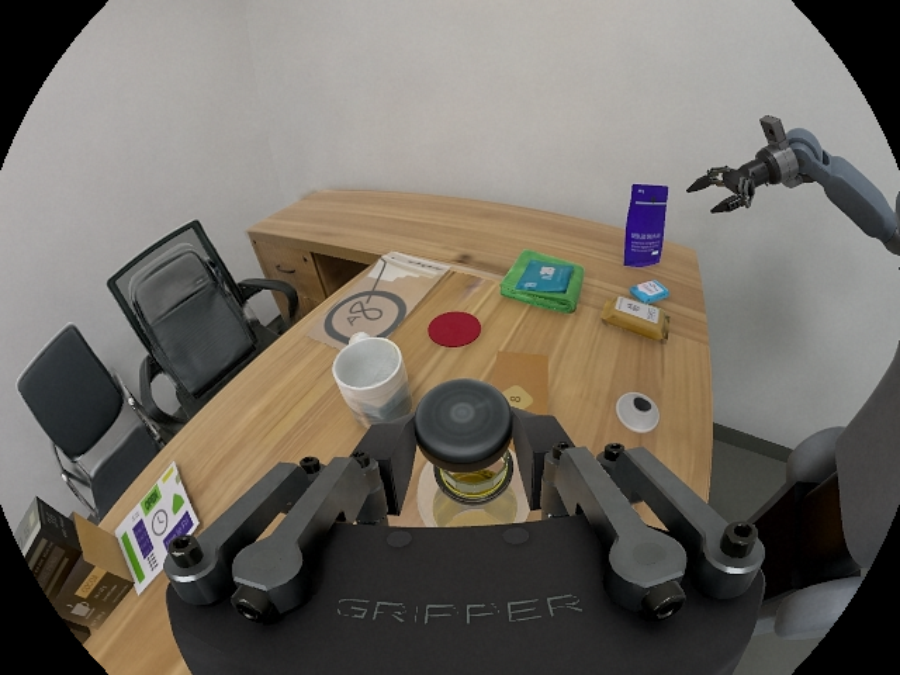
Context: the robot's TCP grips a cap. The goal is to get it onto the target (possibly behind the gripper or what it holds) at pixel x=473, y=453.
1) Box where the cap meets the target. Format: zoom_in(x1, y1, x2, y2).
zoom_in(370, 370, 560, 560)
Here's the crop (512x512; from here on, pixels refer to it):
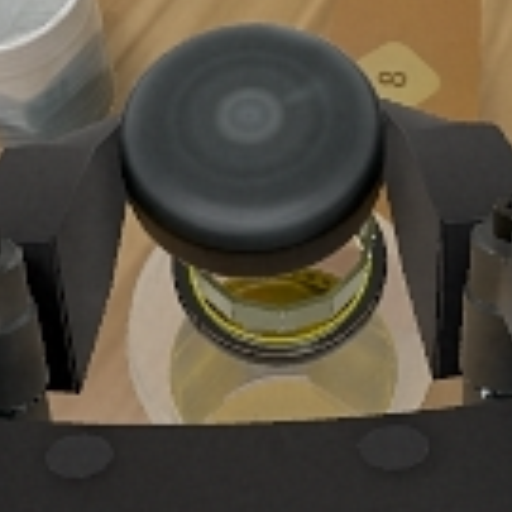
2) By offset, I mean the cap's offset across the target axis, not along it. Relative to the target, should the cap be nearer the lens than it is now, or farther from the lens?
Farther
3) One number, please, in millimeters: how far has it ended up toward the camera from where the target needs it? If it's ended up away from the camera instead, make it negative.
+2 mm
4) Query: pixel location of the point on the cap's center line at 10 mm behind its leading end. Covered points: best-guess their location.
(250, 128)
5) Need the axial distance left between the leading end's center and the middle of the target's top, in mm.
26 mm
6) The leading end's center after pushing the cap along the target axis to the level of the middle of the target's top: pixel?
(259, 237)
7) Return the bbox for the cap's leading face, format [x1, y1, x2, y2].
[125, 61, 384, 281]
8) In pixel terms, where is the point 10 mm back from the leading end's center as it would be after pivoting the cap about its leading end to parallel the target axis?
(251, 128)
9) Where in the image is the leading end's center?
(254, 163)
